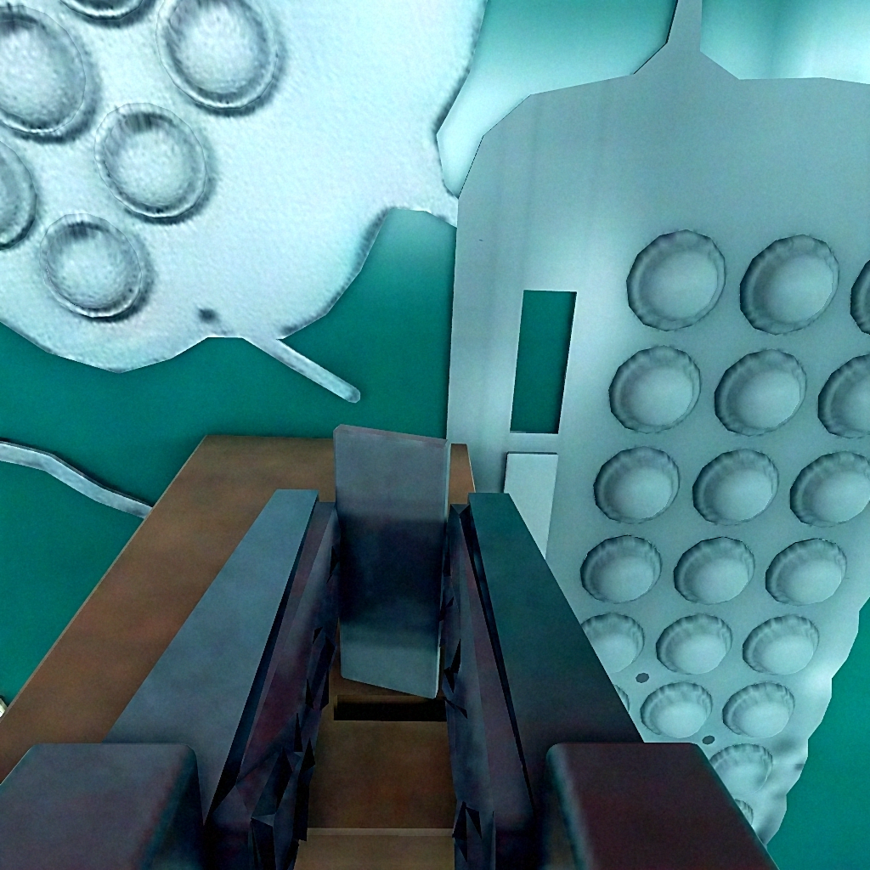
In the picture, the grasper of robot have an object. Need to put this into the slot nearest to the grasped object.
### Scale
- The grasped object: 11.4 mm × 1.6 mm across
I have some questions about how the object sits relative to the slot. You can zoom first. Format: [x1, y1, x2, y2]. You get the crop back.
[140, 290, 630, 780]
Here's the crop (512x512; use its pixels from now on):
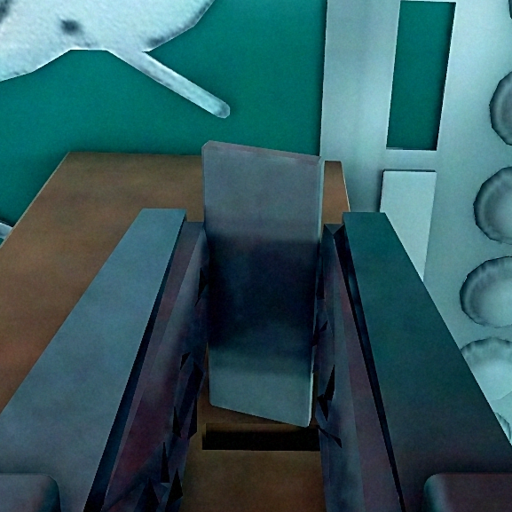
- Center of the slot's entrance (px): (261, 436)
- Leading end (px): (259, 412)
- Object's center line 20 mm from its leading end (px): (261, 261)
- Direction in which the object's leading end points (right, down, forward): [-0.04, 0.91, 0.42]
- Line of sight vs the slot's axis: 43 degrees
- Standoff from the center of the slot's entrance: 2.6 mm
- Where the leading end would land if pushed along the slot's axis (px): (259, 429)
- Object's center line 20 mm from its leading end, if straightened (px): (263, 260)
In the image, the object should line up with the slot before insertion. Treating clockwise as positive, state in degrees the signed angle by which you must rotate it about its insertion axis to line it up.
-16°
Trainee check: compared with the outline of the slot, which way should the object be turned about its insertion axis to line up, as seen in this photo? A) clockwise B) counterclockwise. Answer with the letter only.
B
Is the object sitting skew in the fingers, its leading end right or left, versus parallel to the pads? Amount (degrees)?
0 degrees
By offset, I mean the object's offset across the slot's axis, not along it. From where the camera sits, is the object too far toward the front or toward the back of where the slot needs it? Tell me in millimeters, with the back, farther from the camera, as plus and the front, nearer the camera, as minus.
+1.0 mm
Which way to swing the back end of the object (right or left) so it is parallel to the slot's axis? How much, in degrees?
1 degree right
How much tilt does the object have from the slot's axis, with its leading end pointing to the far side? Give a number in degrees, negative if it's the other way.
1
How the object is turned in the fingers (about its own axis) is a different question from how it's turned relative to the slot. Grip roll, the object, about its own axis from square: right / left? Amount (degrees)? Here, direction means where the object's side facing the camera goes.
17 degrees left
